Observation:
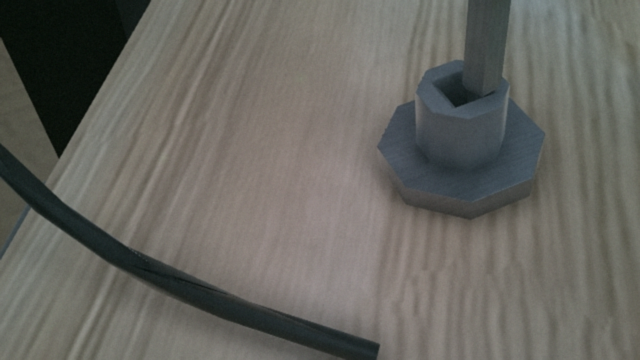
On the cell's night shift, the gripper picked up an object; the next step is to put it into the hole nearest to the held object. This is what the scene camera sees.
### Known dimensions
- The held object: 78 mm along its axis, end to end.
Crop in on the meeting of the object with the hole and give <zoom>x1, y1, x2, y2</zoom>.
<zoom>410, 0, 570, 160</zoom>
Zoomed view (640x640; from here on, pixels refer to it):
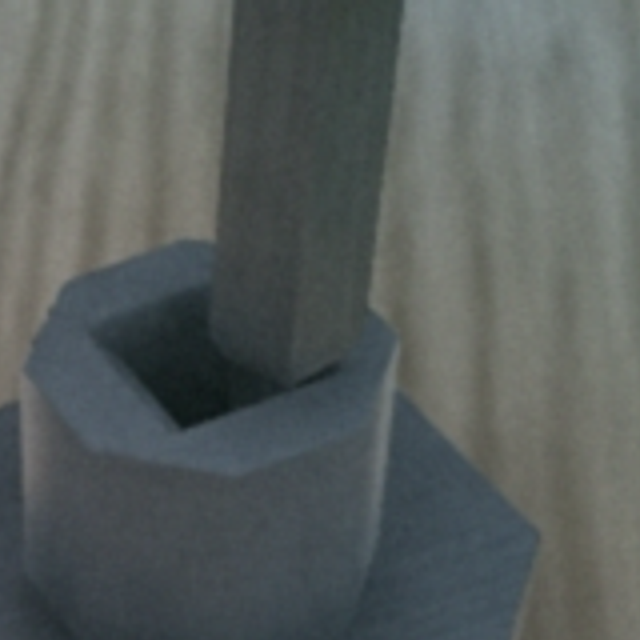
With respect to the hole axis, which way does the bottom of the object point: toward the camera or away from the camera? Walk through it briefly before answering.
Bottom at (284, 356)
20 mm back along its center line: (310, 88)
If it were straight, that would be at (301, 109)
The difference has a component of 23.1 px away from the camera
At about 9.25 px/mm, that's 23.1 / 9.25 = 2.5 mm
Its tail end leans asin(2.5 / 20) = 7° that way, so its bottom points toward the camera
=> toward
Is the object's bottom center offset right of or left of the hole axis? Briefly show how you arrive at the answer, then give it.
Bottom at (284, 356), hole at (209, 349)
Gap along the axis ≈ 1.0 mm
Pushed straight in, it lands at (283, 367)
Its miss has a component of 75.1 px right
Scale that way ≈ 14.88 px/mm
Offset = 75.1 / 14.88 = 5.0 mm
=> right
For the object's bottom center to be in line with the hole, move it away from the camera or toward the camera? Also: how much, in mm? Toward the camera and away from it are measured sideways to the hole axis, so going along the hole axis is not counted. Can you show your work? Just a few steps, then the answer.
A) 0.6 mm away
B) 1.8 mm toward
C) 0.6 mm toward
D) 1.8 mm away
Bottom at (284, 356), hole at (209, 349)
Gap along the axis ≈ 1.0 mm
Pushed straight in, it lands at (283, 367)
Its miss has a component of 16.6 px toward the camera
Scale that way ≈ 9.4 px/mm
Offset = 16.6 / 9.4 = 1.8 mm
=> D
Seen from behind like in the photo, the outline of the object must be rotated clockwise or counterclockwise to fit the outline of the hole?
clockwise
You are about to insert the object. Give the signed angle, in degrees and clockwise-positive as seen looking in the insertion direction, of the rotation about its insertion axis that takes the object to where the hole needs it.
+18°
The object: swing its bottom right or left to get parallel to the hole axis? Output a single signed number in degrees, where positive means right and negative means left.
1
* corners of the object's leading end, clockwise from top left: (208, 357), (277, 317), (360, 356), (290, 398)
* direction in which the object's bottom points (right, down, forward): [0.07, 0.76, 0.64]
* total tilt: 7°
